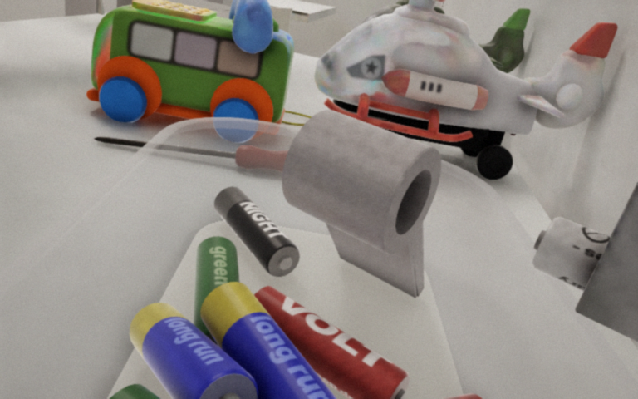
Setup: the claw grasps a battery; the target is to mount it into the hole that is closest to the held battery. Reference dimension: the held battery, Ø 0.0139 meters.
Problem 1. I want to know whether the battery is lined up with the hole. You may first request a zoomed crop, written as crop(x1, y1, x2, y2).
crop(318, 0, 638, 320)
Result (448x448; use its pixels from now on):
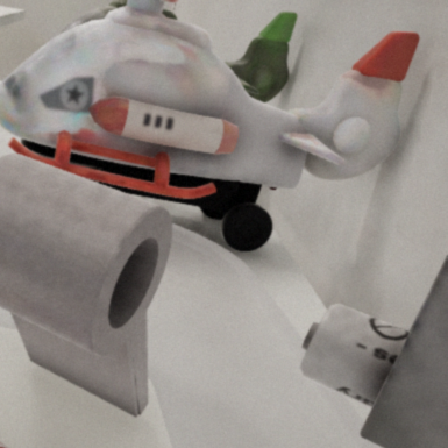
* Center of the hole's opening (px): (134, 283)
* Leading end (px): (308, 335)
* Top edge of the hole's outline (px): (154, 238)
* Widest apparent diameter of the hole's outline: 99 px
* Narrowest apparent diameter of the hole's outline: 32 px
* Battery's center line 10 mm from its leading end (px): (368, 360)
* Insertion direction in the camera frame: [-0.79, -0.38, 0.47]
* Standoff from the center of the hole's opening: 34 mm
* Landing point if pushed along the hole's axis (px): (135, 262)
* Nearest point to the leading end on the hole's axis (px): (301, 356)

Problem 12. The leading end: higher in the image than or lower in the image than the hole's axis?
Higher

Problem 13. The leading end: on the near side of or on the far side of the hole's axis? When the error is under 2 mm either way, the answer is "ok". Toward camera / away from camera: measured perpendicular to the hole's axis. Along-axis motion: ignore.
Near side

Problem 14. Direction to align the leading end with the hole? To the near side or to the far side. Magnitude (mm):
5 mm to the far side

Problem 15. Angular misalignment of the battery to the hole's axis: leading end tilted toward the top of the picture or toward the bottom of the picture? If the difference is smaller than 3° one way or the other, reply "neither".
neither
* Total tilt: 1°
